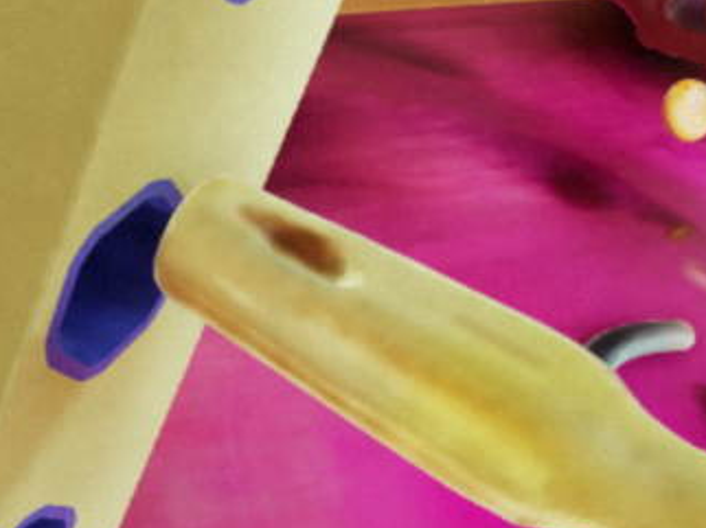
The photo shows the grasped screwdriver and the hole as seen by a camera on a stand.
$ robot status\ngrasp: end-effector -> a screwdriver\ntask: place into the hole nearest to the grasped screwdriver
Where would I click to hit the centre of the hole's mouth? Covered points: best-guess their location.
(124,283)

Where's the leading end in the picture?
(190,231)

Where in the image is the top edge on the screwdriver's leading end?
(225,172)

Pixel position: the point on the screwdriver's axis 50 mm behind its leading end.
(587,461)

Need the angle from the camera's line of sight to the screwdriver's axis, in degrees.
69°

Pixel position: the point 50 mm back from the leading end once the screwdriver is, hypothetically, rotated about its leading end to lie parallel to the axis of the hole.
(596,451)

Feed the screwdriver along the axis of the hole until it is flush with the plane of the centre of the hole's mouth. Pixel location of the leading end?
(158,214)

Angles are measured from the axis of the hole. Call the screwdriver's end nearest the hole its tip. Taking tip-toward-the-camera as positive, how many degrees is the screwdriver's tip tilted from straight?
2 degrees

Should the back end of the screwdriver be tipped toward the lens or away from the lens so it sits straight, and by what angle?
Toward the lens, 2°

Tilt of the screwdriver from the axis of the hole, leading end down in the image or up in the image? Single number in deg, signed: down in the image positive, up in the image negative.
-1

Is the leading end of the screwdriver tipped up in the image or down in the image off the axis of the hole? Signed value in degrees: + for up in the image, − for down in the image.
1
